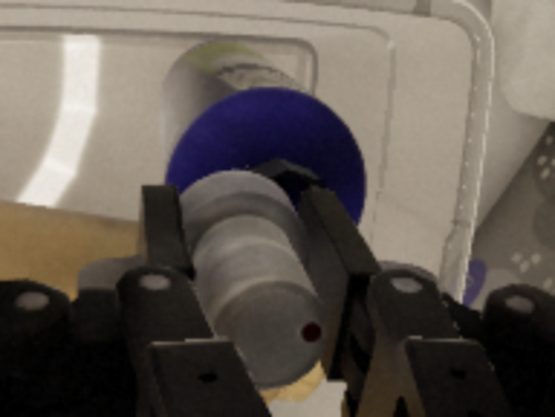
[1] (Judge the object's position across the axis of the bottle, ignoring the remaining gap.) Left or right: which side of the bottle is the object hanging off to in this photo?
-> left
